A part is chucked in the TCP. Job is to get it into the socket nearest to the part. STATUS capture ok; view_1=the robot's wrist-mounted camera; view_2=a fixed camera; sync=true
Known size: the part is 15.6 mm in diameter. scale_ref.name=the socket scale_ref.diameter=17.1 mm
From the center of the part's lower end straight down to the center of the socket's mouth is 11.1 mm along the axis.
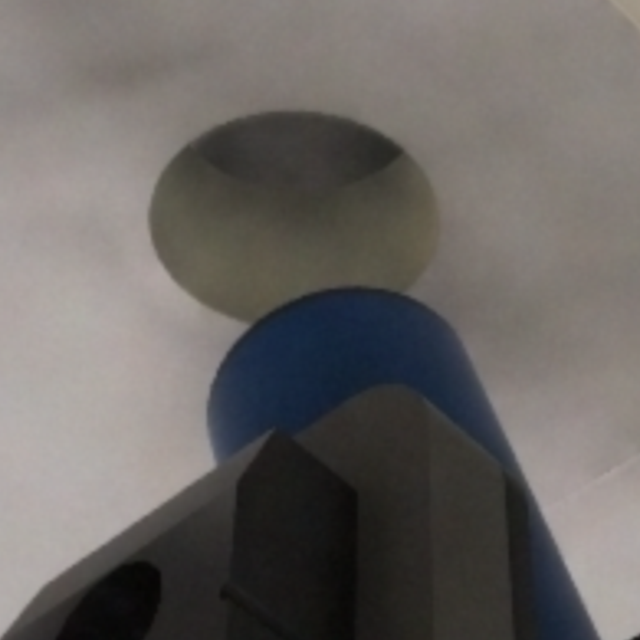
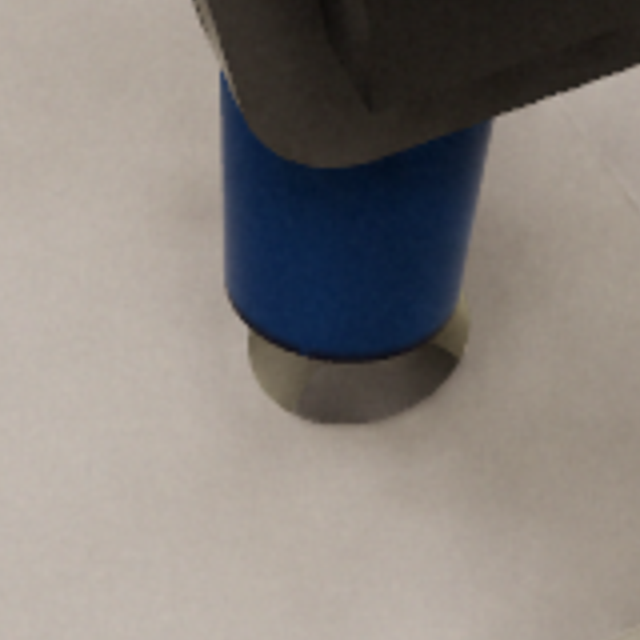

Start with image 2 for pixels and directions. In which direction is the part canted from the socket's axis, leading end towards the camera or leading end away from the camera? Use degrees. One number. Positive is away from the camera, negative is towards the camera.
-5
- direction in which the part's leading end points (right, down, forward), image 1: [-0.22, -0.46, 0.86]

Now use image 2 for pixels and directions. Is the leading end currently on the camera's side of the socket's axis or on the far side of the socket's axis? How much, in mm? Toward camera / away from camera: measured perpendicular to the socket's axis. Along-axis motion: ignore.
camera's side, 5 mm

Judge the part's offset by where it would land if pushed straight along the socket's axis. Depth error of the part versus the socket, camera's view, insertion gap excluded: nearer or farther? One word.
nearer
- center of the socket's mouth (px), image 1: (294, 226)
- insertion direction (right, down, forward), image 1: [-0.03, -0.66, 0.75]
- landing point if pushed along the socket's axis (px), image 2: (372, 374)

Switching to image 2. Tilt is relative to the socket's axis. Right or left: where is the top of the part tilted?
right
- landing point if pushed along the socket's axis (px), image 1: (341, 272)
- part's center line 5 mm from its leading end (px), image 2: (347, 224)
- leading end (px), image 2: (342, 282)
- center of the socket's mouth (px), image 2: (357, 327)
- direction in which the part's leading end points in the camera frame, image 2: [-0.10, 0.69, 0.72]
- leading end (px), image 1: (340, 402)

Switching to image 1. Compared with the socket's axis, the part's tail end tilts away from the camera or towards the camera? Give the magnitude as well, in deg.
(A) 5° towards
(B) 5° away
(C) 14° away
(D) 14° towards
D

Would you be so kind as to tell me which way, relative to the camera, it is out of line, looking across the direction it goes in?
Away from the camera

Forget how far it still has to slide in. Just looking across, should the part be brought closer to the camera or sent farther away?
closer
